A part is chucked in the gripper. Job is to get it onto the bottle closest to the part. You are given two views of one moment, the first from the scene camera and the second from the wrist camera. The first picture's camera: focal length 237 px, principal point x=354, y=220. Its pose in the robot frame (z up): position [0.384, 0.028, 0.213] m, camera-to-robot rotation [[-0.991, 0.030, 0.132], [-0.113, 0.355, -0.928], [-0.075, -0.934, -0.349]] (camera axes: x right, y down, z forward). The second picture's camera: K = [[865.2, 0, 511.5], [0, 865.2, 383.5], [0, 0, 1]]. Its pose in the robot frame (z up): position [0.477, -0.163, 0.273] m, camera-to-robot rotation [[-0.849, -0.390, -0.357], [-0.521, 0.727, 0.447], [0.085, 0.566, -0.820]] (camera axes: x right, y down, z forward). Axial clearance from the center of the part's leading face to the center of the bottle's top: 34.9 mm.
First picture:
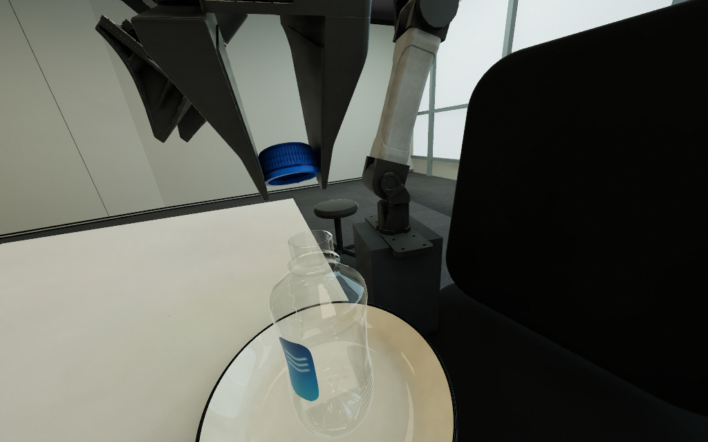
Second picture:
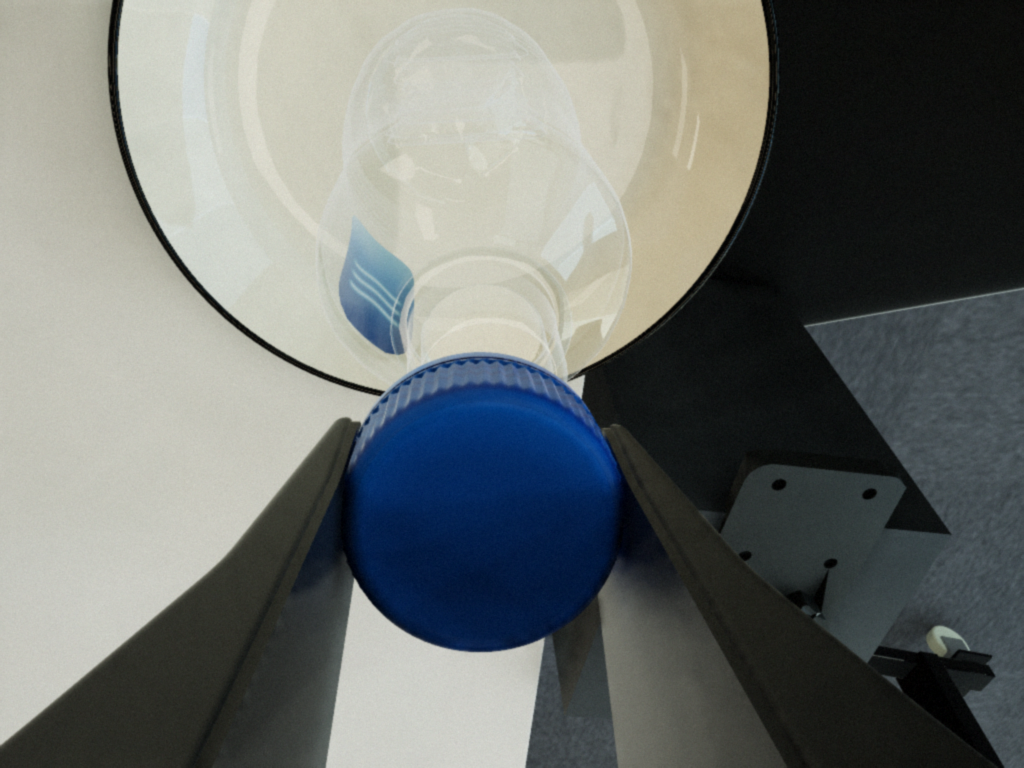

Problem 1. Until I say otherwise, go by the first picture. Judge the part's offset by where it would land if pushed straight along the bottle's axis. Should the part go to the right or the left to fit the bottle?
It should go to the right.

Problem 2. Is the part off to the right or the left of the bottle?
It's off to the left.

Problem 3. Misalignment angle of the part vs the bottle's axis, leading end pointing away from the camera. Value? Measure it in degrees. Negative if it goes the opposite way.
-20

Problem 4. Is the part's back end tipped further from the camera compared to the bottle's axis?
yes

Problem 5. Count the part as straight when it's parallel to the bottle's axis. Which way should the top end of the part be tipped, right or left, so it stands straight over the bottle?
It should be tipped right.

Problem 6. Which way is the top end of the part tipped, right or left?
It's tipped left.

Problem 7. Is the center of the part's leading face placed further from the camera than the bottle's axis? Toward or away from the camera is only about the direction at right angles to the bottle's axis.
yes
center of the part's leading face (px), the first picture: x=292, y=179
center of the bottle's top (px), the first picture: x=310, y=238
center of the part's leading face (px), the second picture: x=479, y=476
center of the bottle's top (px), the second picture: x=487, y=382
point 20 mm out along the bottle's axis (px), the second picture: x=496, y=459
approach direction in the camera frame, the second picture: [-0.09, -0.57, 0.82]
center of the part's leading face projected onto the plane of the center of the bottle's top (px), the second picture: x=467, y=332
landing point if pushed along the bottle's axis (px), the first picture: x=301, y=233

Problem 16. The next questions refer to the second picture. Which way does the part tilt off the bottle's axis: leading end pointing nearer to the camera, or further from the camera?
further
